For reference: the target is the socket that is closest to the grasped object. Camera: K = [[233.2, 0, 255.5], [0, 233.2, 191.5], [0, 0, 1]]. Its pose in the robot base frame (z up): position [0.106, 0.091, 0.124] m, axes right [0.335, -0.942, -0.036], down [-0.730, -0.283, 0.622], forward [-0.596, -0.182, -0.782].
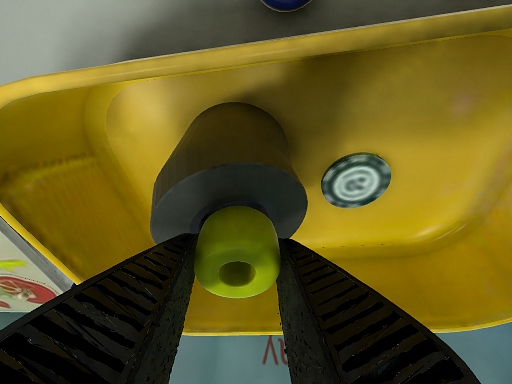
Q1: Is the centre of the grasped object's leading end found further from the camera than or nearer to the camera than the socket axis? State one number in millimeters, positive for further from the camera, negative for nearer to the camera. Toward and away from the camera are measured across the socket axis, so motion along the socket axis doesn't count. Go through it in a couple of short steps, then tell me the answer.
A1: Leading end at (238, 232), socket at (235, 226)
Gap along the axis ≈ 8.2 mm
Pushed straight in, it lands at (234, 216)
Its miss has a component of 10.0 px nearer to the camera
Scale that way ≈ 1.52 px/mm
Offset = 10.0 / 1.52 = 6.6 mm
Final answer: -6.6
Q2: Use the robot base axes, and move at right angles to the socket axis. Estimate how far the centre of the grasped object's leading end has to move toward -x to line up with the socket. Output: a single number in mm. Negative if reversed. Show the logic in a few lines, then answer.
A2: Move to the right ≈ -0.8 mm, along [0.42, -0.86, -0.27]
Move further from the camera ≈ 6.6 mm, along [-0.91, -0.40, -0.13]
x: -0.8 × 0.42 + 6.6 × -0.91 = -6.3 mm
Final answer: +6.3
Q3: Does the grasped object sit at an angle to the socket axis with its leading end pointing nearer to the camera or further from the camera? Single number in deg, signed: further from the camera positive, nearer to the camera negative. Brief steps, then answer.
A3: Leading end at (238, 232)
10 mm back along its center line: (238, 252)
If it were straight, that would be at (244, 255)
The difference has a component of 3.4 px nearer to the camera
At about 1.52 px/mm, that's 3.4 / 1.52 = 2.2 mm
Its rear end leans asin(2.2 / 10) = 13° that way, so its leading end points further from the camera
Final answer: +13
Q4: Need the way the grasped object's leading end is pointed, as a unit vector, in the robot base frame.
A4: [-0.12, 0.04, -0.99]
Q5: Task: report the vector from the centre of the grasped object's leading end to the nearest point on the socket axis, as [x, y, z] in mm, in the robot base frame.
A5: [-6.3, -1.9, -0.6]
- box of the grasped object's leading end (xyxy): [203, 203, 273, 256]
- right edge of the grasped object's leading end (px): (273, 227)
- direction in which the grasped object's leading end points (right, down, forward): [-0.04, -0.54, 0.84]
